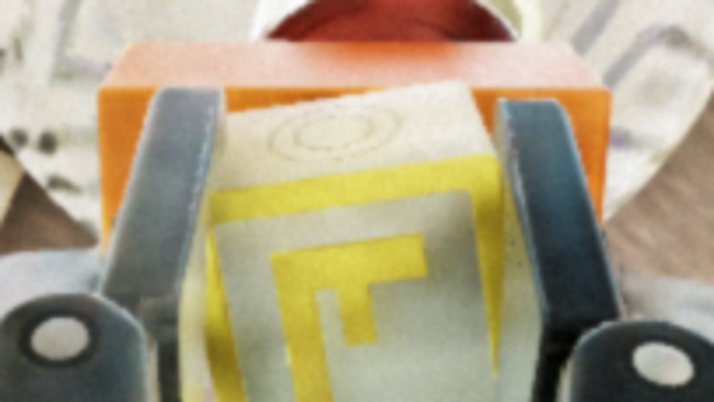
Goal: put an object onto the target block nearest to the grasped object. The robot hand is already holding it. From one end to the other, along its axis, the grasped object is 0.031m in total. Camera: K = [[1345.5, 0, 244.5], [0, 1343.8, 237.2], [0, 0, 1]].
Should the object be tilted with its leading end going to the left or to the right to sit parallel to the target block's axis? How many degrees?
Left, 0.8°

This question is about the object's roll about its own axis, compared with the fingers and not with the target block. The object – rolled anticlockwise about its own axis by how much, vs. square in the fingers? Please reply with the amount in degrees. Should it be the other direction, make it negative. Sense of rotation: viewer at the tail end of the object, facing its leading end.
10.8

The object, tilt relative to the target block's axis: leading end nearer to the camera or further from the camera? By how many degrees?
Nearer, 0.4°

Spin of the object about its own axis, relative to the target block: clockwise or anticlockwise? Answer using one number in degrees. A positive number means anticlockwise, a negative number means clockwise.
9.3

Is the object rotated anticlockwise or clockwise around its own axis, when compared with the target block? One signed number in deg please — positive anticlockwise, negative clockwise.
9.3

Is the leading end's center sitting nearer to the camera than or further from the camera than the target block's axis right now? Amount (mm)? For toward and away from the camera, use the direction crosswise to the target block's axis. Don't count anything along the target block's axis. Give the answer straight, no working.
Nearer, 0.1 mm
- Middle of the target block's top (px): (349, 207)
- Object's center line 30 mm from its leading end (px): (357, 322)
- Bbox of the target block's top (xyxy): [93, 86, 616, 323]
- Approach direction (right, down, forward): [0.05, -0.33, 0.94]
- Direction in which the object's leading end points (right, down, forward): [0.06, -0.34, 0.94]
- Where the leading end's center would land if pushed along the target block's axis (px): (352, 206)
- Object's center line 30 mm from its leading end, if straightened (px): (361, 320)
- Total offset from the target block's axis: 0.3 mm
